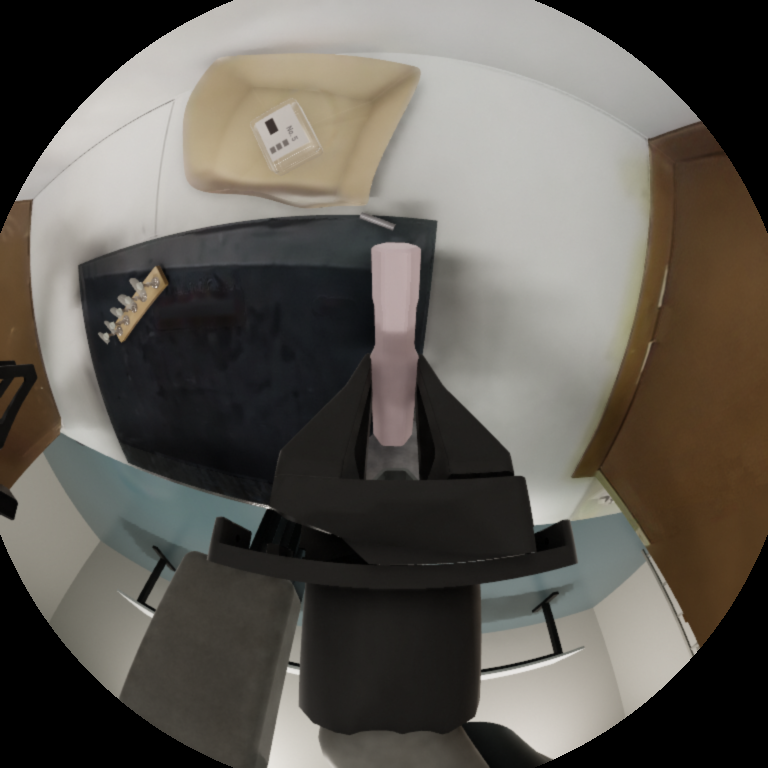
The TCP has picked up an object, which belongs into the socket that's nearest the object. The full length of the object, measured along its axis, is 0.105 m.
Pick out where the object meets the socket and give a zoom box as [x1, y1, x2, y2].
[210, 240, 520, 550]
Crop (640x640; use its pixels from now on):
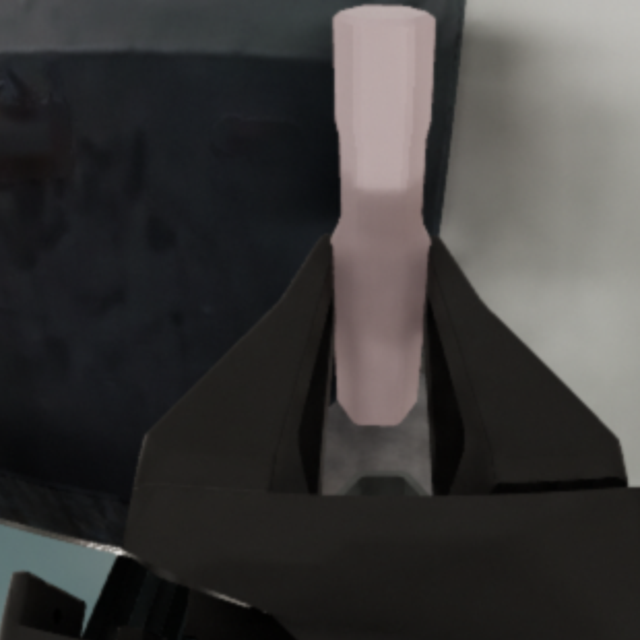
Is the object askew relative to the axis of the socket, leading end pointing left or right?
Left
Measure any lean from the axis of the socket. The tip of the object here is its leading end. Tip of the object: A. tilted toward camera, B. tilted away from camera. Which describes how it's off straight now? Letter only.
B
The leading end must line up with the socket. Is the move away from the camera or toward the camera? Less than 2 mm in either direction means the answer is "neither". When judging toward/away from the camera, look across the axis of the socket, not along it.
neither
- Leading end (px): [377, 401]
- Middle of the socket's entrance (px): [381, 500]
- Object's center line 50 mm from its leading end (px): [380, 253]
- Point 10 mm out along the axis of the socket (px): [380, 477]
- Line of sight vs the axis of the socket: 45°
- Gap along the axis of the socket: 39.4 mm
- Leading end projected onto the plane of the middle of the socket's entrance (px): [380, 499]
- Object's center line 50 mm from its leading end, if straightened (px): [370, 232]
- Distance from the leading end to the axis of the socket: 0.3 mm
